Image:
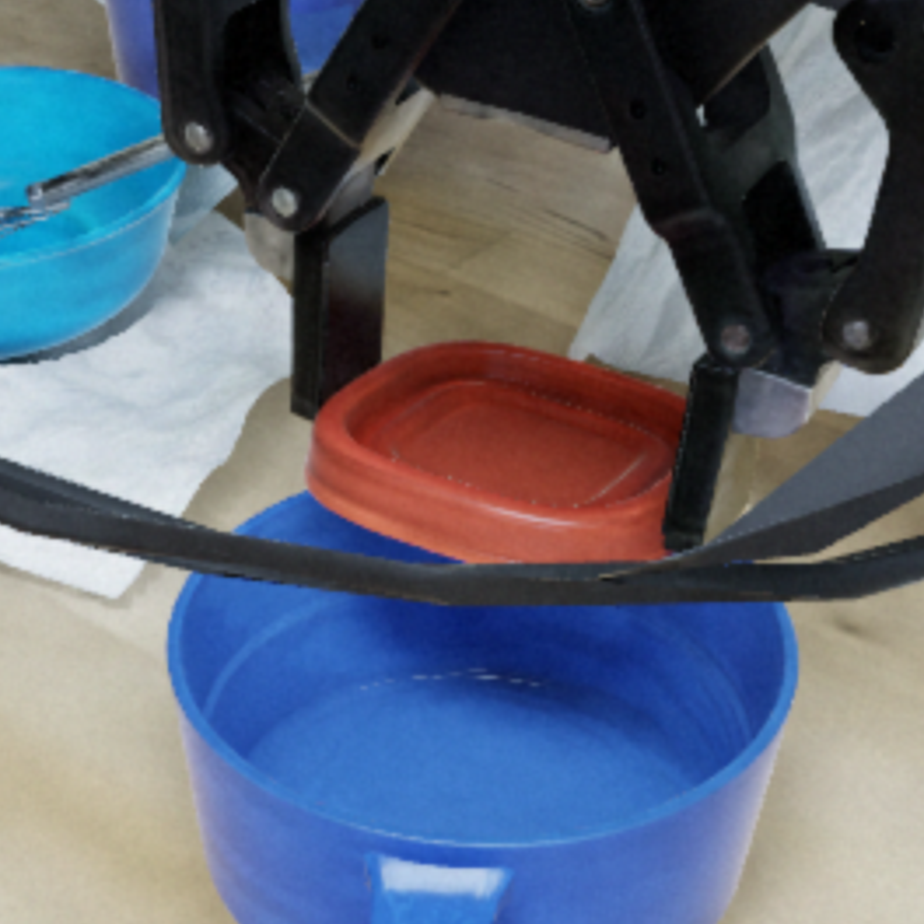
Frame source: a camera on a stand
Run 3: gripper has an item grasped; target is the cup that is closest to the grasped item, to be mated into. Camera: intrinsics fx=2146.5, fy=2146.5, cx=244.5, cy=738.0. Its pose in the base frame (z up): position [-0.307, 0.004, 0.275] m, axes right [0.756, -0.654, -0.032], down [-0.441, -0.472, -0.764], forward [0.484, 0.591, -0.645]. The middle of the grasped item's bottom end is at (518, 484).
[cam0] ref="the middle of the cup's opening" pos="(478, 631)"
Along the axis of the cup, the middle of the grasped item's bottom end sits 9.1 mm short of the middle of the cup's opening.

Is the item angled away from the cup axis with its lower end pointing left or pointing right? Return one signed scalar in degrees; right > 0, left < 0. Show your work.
Lower end at (518, 484)
10 mm back along its center line: (526, 433)
If it were straight, that would be at (521, 436)
The difference has a component of 5.1 px right
At about 5.69 px/mm, that's 5.1 / 5.69 = 0.9 mm
Its upper end leans asin(0.9 / 10) = 5° that way, so its lower end points left
So: -5

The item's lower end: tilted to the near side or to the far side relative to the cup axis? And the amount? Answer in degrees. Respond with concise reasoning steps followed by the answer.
Lower end at (518, 484)
10 mm back along its center line: (526, 433)
If it were straight, that would be at (521, 436)
The difference has a component of 3.6 px to the far side
At about 3.03 px/mm, that's 3.6 / 3.03 = 1.2 mm
Its upper end leans asin(1.2 / 10) = 7° that way, so its lower end points to the near side
So: 7° to the near side

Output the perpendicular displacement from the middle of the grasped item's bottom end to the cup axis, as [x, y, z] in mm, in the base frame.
[-27.5, -17.4, 0.0]

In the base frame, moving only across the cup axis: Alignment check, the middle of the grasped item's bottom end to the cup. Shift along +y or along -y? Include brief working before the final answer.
Move right ≈ -5.6 mm, along [0.67, -0.74, 0.00]
Move to the far side ≈ -32.1 mm, along [0.74, 0.67, 0.00]
y: -5.6 × -0.74 + -32.1 × 0.67 = -17.4 mm
So: -y

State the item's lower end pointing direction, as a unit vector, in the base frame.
[-0.15, -0.01, -0.99]

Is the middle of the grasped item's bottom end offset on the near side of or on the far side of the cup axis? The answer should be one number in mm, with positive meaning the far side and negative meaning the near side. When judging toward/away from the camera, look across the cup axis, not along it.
32.1

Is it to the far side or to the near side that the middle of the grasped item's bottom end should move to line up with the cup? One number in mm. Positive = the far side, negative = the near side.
-32.1
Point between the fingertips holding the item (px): (509, 493)
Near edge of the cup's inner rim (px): (465, 835)
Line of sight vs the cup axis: 53°
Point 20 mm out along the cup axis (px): (482, 535)
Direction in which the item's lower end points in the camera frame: [-0.07, 0.83, 0.56]
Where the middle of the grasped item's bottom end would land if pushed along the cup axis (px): (515, 526)
